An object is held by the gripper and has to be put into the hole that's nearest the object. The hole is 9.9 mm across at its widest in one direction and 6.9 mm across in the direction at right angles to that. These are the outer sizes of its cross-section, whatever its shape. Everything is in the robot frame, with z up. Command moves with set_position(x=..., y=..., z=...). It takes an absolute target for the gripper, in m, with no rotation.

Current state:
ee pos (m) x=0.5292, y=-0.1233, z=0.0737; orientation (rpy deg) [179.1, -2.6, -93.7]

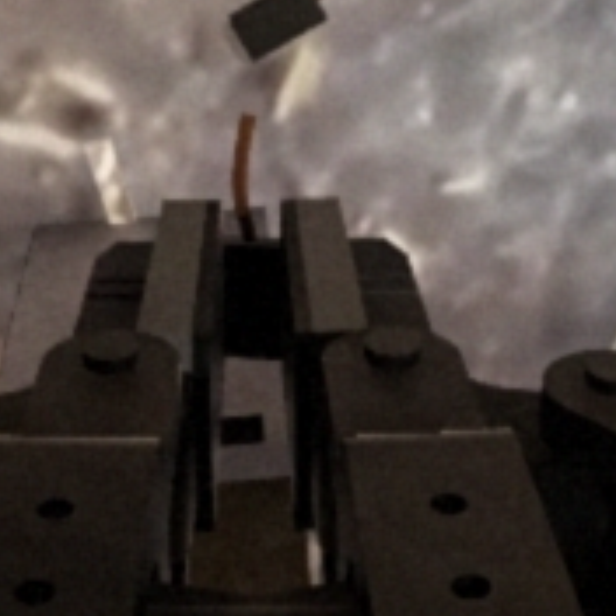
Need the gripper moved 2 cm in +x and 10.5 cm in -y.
set_position(x=0.5492, y=-0.2283, z=0.0737)
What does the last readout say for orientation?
[179.1, -2.6, -93.7]
